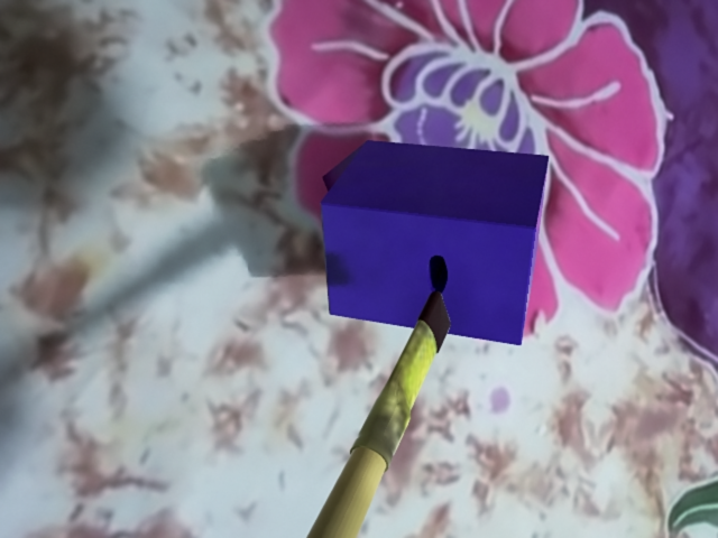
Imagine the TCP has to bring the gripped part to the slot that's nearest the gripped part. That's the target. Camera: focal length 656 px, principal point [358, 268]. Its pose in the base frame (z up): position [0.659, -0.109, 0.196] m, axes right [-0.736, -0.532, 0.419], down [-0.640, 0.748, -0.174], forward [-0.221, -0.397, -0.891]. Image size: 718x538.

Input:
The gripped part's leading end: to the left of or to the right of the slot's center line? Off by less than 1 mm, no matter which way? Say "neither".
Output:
right

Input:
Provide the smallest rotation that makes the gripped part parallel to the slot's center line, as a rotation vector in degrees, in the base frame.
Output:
[8, -1, 0]

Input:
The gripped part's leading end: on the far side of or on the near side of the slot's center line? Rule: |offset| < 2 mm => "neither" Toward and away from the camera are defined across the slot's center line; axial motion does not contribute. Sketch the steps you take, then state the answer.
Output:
Leading end at [441, 307], slot at [437, 274]
Gap along the axis ≈ 16.8 mm
Pushed straight in, it lands at [456, 265]
Its miss has a component of 14.9 px to the near side
Scale that way ≈ 3.44 px/mm
Offset = 14.9 / 3.44 = 4.3 mm
=> near side

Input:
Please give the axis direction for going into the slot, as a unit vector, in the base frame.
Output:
[-0.05, -0.87, -0.48]

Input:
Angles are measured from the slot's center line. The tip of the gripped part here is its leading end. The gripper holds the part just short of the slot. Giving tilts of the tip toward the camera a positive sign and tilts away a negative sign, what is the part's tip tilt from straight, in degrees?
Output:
+7°

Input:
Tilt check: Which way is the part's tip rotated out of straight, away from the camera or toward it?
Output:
The tip is rotated 7° toward the camera.

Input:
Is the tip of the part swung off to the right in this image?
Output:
Yes.

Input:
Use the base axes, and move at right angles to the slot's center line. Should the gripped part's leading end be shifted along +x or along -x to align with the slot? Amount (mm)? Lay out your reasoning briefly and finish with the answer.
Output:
Move right ≈ -3.5 mm, along [-0.88, -0.19, 0.44]
Move to the far side ≈ 4.3 mm, along [-0.48, 0.45, -0.76]
x: -3.5 × -0.88 + 4.3 × -0.48 = 1.0 mm
=> 1.0 mm +x

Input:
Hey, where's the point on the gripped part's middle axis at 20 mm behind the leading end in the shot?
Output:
[410, 372]

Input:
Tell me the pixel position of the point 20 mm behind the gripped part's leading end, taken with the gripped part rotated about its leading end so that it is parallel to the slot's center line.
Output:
[420, 367]

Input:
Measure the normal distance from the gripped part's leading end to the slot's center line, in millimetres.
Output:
5.5
